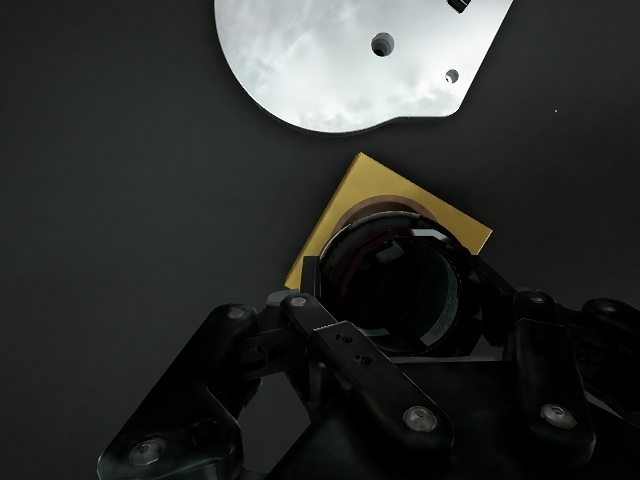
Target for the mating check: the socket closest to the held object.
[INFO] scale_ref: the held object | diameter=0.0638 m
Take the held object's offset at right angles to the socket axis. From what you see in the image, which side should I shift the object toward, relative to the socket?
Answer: The right

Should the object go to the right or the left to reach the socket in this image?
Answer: The right

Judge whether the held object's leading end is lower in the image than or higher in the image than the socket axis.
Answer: lower

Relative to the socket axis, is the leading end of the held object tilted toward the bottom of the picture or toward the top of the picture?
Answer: down

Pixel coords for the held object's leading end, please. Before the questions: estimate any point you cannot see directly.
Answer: (366, 273)

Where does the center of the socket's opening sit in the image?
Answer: (386, 254)

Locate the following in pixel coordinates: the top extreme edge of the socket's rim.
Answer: (388, 201)

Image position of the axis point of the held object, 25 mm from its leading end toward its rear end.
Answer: (372, 277)

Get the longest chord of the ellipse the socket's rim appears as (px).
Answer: 107

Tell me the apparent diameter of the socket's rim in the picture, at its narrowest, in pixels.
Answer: 103

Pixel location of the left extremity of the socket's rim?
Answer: (333, 255)

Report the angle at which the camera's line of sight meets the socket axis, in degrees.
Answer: 15

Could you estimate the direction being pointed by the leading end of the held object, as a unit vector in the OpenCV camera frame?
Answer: [-0.01, 0.01, 1.00]

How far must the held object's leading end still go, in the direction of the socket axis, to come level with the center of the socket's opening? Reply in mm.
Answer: Hard to tell when looking along the axis: roughly 0 to 12 mm. A look from the side would help.

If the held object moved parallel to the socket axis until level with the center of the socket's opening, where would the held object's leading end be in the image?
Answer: (365, 272)
